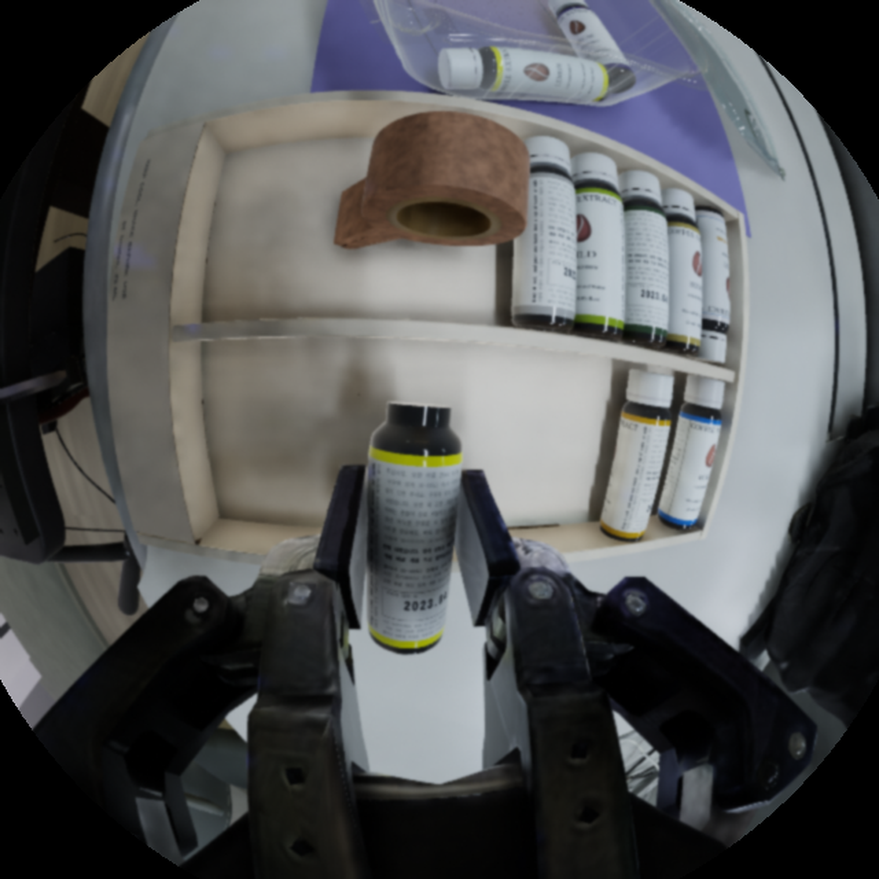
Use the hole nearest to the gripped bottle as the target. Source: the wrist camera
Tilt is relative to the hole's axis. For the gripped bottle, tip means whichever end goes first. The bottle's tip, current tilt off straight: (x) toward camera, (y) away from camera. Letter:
y
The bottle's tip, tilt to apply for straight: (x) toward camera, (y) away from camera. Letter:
x
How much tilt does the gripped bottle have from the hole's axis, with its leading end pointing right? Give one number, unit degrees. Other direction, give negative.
-1
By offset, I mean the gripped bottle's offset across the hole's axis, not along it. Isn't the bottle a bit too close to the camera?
Yes
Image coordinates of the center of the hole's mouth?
(443, 221)
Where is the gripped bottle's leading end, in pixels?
(419, 404)
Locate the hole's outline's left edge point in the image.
(396, 217)
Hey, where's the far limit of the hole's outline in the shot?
(441, 236)
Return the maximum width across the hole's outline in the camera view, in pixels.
95
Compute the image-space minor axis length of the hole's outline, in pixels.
34
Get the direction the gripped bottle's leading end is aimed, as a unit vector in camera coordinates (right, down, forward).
[0.08, -0.99, -0.14]
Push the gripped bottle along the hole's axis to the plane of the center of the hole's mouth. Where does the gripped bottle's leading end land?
(438, 207)
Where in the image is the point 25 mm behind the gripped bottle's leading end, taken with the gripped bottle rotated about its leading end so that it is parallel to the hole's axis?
(411, 496)
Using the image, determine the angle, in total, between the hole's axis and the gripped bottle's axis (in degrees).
6
